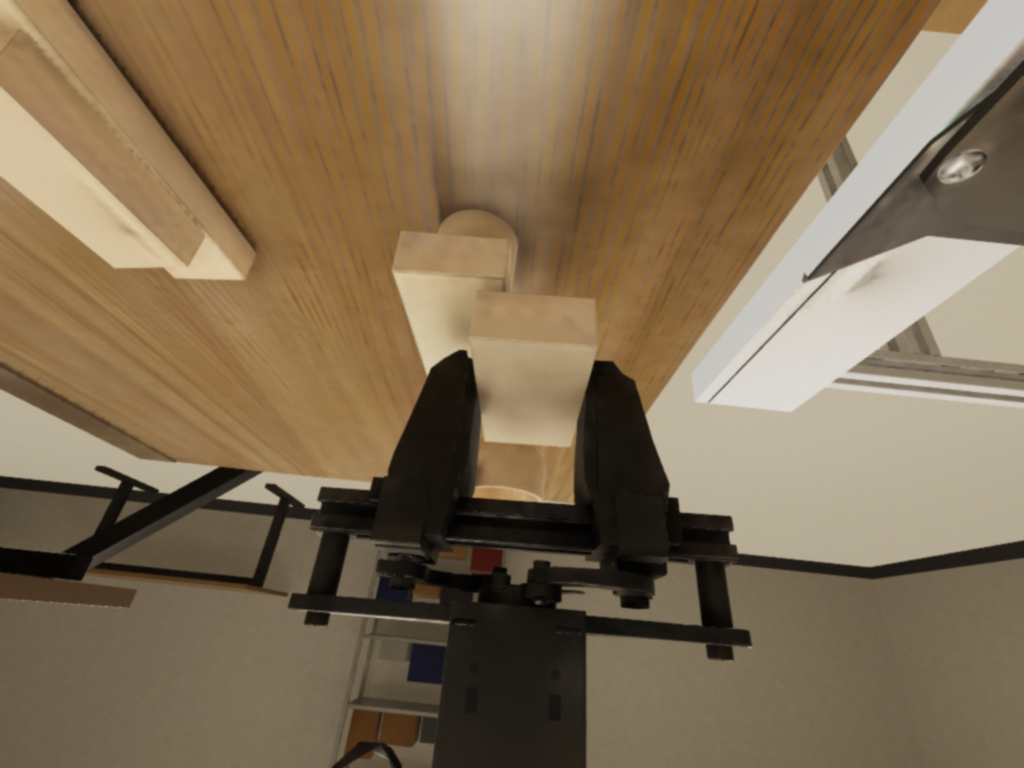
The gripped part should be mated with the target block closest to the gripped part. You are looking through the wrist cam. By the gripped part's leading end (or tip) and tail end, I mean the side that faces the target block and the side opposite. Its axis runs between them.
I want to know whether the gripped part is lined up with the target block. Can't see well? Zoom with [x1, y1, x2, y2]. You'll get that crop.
[280, 20, 850, 590]
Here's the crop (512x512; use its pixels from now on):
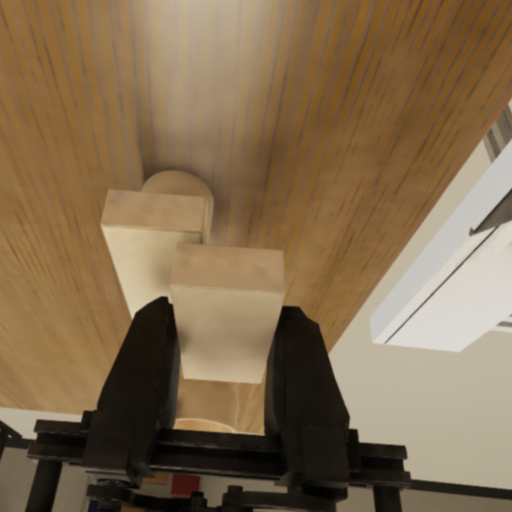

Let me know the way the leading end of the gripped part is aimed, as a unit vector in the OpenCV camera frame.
[0.08, -0.86, 0.50]

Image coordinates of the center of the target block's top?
x=162, y=288

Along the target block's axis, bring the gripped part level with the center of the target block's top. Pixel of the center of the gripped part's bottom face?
x=227, y=290

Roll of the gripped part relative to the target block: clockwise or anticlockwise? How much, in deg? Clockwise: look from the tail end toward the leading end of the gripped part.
0.6° clockwise

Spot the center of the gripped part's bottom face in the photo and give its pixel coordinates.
x=226, y=306

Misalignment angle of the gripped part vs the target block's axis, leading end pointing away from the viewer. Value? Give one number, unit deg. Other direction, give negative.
1.1

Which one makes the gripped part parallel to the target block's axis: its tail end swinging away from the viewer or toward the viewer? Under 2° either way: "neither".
neither

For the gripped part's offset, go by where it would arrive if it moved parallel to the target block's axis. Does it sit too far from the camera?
No.

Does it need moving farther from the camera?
Yes.

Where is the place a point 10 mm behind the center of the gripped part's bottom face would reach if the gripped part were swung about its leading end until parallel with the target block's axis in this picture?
x=224, y=333

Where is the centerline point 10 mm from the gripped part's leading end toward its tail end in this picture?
x=224, y=332

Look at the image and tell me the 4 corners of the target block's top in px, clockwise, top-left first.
x=96, y=223, x=204, y=230, x=208, y=333, x=134, y=328

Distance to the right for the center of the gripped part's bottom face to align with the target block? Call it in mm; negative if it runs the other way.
-23
